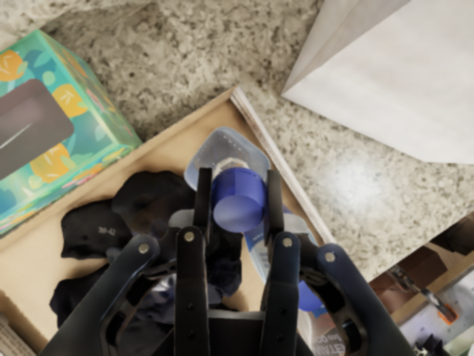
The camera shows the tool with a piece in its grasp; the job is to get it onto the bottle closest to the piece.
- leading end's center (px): [238, 189]
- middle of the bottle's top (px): [234, 178]
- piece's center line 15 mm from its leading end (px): [238, 206]
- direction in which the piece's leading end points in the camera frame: [0.01, -0.55, 0.83]

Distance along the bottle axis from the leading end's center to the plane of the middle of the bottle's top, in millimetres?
Unclear from nearly end-on: probably 12 to 32 mm. A side view would settle it.
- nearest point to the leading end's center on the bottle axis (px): [239, 185]
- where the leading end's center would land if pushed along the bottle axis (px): [233, 182]
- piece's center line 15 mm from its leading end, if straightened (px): [241, 194]

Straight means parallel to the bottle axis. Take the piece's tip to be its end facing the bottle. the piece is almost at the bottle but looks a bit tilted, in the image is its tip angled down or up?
its tip is angled up.

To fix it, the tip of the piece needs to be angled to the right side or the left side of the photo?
It needs to be angled to the left side.

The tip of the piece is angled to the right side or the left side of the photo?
It is angled to the right side.

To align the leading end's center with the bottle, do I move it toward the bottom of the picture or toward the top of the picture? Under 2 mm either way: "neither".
up

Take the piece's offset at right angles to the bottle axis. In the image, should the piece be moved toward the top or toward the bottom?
Top
